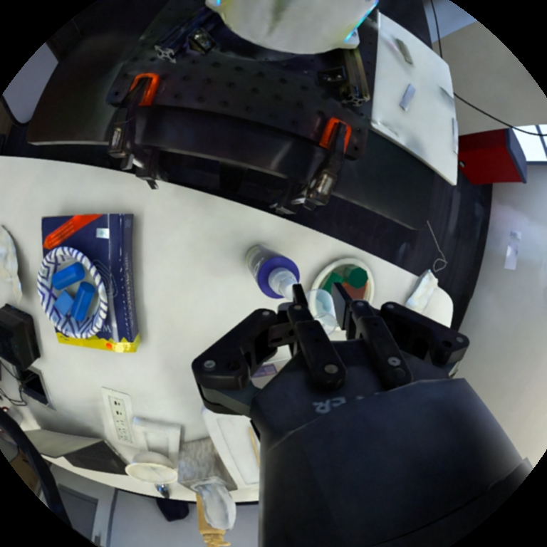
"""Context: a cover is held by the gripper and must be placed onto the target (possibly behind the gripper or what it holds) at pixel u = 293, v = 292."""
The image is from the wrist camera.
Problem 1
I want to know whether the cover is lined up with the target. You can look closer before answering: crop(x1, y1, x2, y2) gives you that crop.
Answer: crop(270, 240, 370, 340)
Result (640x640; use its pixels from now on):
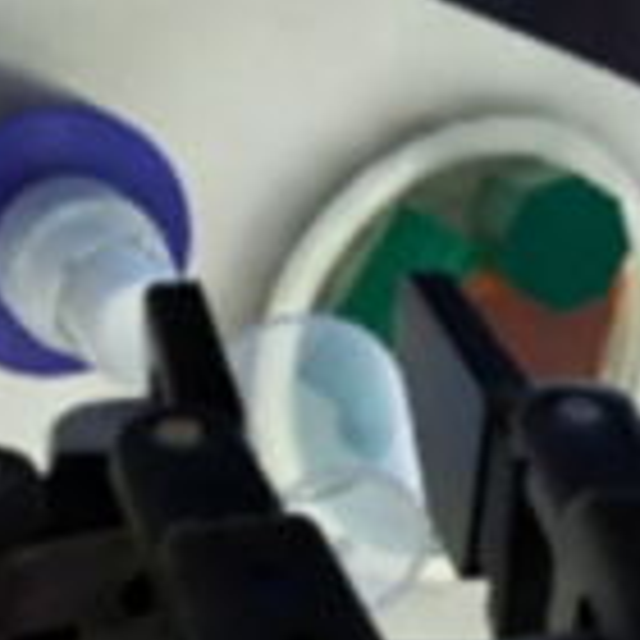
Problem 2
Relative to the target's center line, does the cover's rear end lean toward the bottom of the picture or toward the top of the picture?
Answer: Down
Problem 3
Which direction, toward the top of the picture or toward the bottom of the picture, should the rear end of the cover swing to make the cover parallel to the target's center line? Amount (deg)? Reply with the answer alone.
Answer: 5° up
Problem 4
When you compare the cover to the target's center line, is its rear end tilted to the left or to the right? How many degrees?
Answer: 15° left
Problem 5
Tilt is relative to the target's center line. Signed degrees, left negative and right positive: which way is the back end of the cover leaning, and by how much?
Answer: -15°
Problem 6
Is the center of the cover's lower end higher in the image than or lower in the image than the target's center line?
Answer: Higher
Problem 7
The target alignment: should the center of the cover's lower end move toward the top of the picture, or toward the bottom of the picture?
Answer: Down
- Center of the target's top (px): (152, 336)
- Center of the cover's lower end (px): (298, 410)
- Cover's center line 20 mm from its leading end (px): (324, 493)
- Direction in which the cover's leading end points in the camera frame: [0.03, -0.33, 0.94]
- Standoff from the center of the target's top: 39.8 mm
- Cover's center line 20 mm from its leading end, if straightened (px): (371, 474)
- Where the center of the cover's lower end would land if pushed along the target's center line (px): (188, 313)
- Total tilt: 16°
